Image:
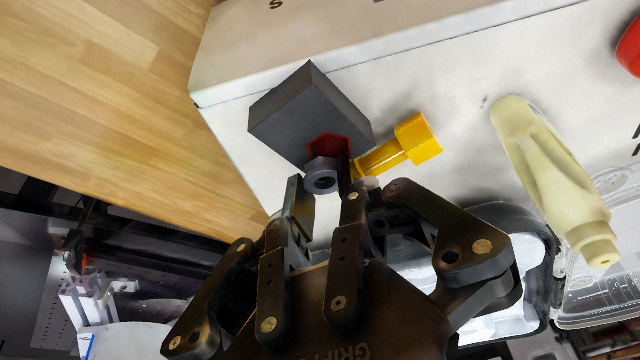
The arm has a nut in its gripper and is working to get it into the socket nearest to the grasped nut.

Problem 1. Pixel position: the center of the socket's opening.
(329, 149)

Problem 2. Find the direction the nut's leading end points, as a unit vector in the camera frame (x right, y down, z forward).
[-0.16, -0.80, 0.57]

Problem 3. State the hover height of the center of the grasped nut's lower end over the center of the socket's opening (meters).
0.004

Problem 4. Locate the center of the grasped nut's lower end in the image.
(321, 166)

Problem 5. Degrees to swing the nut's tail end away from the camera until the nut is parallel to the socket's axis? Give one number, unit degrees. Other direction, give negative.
-5.3

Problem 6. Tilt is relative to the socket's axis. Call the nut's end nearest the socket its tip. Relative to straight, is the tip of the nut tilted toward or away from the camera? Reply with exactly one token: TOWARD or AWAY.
TOWARD

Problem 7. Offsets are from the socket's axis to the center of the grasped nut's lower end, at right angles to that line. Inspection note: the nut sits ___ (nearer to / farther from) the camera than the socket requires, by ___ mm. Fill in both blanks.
Farther from, 9 mm

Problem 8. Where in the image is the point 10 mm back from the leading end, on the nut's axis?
(324, 180)

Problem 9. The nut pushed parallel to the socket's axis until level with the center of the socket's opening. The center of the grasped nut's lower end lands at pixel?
(320, 161)

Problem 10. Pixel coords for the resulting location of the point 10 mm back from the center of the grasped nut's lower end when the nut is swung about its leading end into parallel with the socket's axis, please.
(322, 179)
